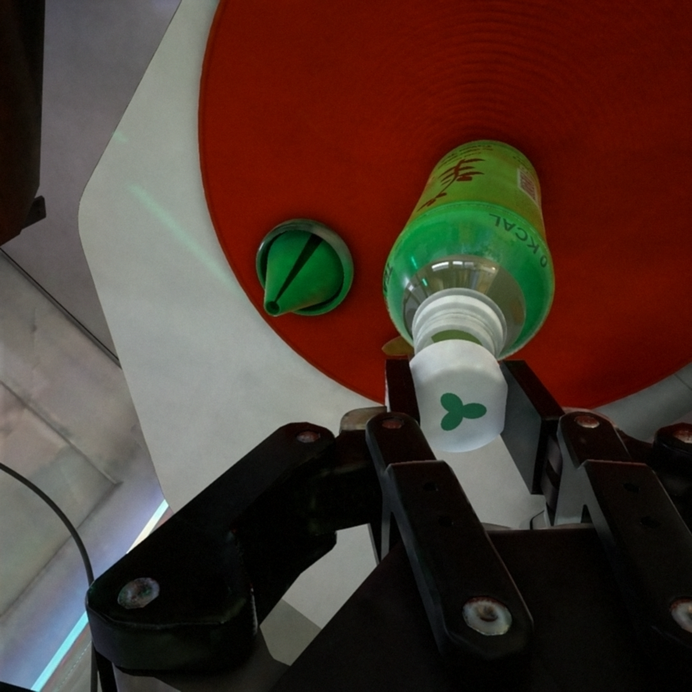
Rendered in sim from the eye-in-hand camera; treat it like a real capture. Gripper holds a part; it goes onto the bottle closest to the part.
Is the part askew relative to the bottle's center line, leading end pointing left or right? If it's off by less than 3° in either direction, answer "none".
Left
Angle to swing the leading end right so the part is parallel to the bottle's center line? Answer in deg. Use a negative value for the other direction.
13
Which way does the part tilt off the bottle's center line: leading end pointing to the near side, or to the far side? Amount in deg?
Far side, 4°
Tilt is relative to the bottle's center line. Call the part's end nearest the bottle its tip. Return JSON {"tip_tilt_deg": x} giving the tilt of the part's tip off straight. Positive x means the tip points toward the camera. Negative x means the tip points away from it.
{"tip_tilt_deg": -4}
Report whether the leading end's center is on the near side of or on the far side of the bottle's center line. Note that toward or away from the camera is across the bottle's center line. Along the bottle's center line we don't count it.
Far side
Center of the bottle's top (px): (453, 358)
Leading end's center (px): (451, 382)
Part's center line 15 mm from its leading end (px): (459, 408)
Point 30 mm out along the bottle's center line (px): (444, 413)
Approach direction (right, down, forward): [0.24, -0.49, 0.84]
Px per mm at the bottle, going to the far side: 2.6
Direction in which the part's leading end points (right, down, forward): [0.01, -0.45, 0.89]
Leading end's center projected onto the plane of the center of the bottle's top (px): (454, 363)
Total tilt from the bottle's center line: 14°
